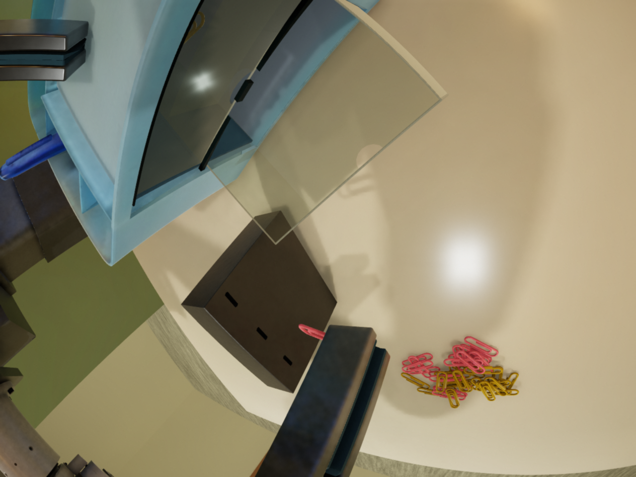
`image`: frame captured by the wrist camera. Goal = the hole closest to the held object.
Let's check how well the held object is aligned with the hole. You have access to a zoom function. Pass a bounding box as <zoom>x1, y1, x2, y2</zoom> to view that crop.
<zoom>220, 240, 350, 370</zoom>
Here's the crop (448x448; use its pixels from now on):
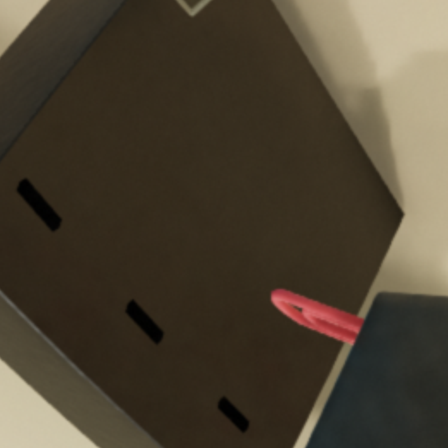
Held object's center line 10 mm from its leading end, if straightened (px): [334, 306]
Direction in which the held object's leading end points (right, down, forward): [-0.71, -0.05, 0.70]
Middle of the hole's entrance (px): [144, 322]
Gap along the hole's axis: 24 mm
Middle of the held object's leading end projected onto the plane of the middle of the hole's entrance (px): [155, 287]

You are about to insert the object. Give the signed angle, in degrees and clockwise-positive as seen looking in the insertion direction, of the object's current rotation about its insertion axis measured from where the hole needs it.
-4°

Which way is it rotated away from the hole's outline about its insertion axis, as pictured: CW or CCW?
CCW
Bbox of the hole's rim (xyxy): [125, 300, 163, 343]

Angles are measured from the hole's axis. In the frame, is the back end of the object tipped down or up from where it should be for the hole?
down

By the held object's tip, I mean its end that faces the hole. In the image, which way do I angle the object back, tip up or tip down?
Tip down

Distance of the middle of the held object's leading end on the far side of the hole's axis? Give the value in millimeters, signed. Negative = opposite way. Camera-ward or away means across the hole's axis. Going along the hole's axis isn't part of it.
1

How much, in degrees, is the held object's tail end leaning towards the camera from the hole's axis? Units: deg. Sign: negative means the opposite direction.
6

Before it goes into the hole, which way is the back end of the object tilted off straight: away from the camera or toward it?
The back end is tilted 6° toward the camera.
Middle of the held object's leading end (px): [276, 301]
